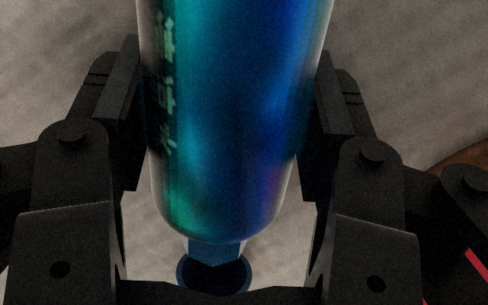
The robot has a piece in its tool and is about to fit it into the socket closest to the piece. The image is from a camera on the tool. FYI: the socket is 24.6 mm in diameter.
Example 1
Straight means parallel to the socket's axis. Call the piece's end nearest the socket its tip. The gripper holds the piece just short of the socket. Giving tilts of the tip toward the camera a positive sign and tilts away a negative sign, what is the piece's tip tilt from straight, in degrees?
-10.5°
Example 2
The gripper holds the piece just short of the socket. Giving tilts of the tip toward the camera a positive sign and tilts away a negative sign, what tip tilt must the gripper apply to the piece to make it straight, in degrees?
+10.5°
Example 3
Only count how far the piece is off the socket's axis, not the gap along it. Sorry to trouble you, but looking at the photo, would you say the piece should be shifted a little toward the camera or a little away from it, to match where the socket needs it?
away
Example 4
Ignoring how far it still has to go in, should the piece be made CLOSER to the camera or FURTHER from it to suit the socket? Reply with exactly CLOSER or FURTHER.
FURTHER
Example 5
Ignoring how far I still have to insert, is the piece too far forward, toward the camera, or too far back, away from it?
It's too far forward.
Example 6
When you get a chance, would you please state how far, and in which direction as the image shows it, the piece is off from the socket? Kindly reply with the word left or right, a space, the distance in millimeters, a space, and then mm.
left 1.0 mm
